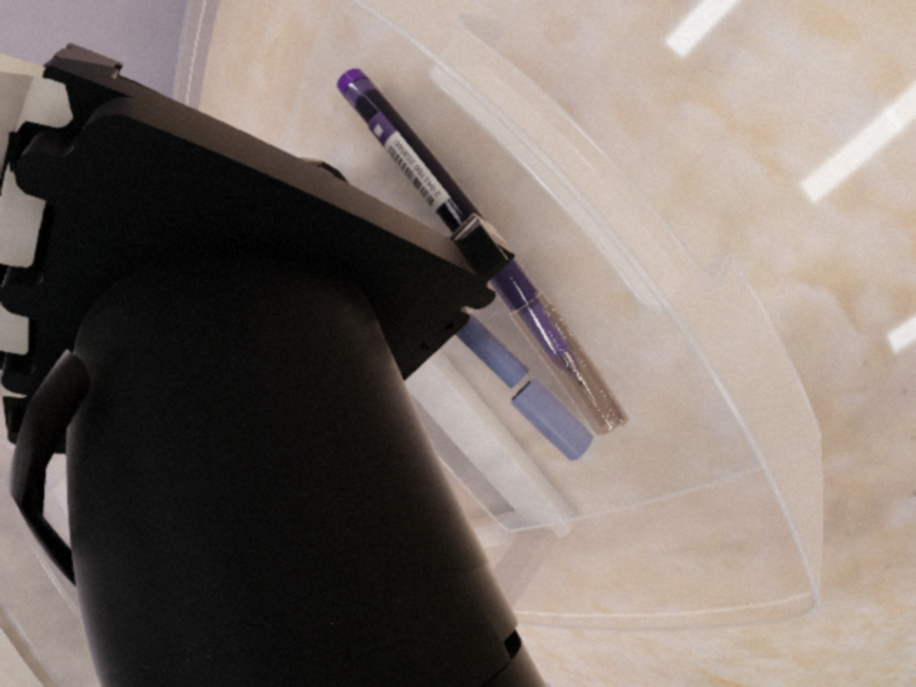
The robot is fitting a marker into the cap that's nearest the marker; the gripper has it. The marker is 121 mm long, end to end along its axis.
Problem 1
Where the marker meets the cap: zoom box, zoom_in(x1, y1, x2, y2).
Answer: zoom_in(420, 300, 570, 450)
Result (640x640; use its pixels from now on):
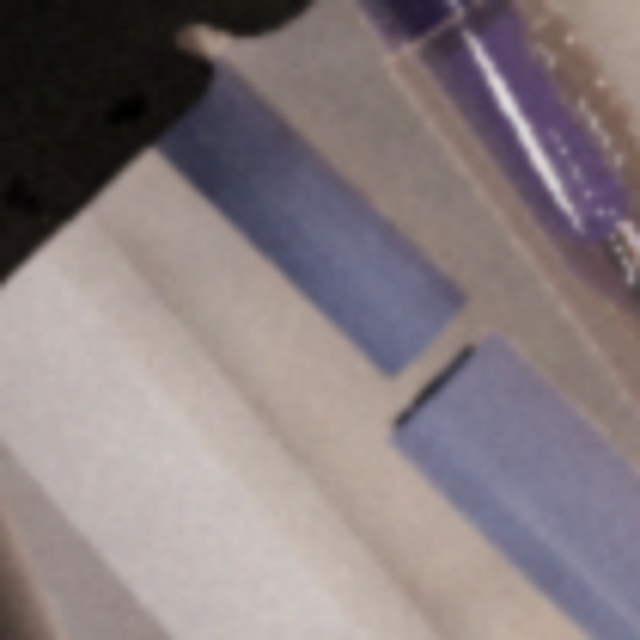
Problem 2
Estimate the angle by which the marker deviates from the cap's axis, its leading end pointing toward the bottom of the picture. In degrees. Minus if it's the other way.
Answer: 0
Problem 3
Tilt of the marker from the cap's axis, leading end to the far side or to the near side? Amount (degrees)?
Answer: 0°
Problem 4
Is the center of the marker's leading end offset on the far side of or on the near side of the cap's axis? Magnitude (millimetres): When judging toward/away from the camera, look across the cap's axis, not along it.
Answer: Can't tell exactly from this view: somewhere between 10 mm to the near side and 17 mm to the far side. I'd look again from closer, or from another side.
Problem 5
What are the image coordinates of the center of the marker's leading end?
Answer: (430, 338)
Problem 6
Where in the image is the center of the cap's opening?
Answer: (433, 386)
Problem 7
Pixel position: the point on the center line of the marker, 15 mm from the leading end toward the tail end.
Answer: (293, 204)
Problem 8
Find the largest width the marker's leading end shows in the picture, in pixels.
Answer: 116
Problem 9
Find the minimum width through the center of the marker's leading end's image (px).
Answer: 7
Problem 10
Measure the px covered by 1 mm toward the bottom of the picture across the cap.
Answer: 12.6
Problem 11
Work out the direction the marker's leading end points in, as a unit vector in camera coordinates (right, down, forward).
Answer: [0.71, 0.69, -0.10]
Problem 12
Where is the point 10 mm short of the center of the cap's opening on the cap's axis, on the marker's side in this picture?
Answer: (344, 297)
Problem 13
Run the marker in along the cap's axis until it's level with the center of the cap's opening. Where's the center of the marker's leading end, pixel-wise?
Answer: (456, 365)
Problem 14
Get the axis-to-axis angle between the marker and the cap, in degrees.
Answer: 1
